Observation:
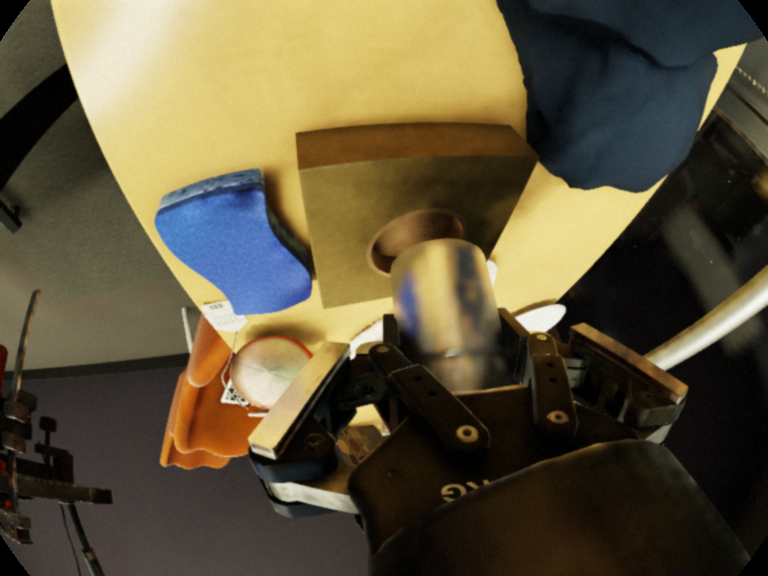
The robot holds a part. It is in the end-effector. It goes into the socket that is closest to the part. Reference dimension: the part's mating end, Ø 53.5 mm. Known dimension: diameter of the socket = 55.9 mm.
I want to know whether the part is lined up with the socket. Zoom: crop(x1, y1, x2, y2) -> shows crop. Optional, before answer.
crop(300, 120, 570, 390)
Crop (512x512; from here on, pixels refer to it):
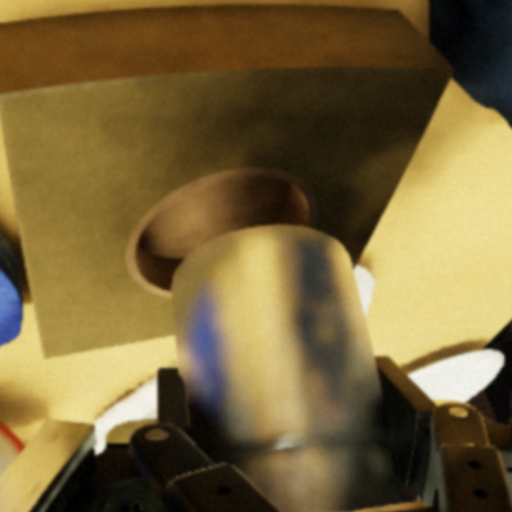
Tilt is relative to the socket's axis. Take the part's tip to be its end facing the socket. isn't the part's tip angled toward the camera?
yes
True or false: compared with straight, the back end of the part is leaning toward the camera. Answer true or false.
false
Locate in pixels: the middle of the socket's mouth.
(224, 240)
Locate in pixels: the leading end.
(259, 264)
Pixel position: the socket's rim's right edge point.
(308, 206)
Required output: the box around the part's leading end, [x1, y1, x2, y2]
[177, 220, 339, 298]
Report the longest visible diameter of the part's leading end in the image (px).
163 px
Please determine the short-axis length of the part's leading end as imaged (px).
73 px
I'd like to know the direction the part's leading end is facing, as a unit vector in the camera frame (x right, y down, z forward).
[-0.08, -0.92, 0.38]
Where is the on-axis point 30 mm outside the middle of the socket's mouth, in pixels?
(256, 322)
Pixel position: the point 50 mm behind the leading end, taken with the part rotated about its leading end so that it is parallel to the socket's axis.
(320, 417)
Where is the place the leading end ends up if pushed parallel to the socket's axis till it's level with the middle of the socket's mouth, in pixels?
(245, 232)
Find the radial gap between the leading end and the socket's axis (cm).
0.71 cm
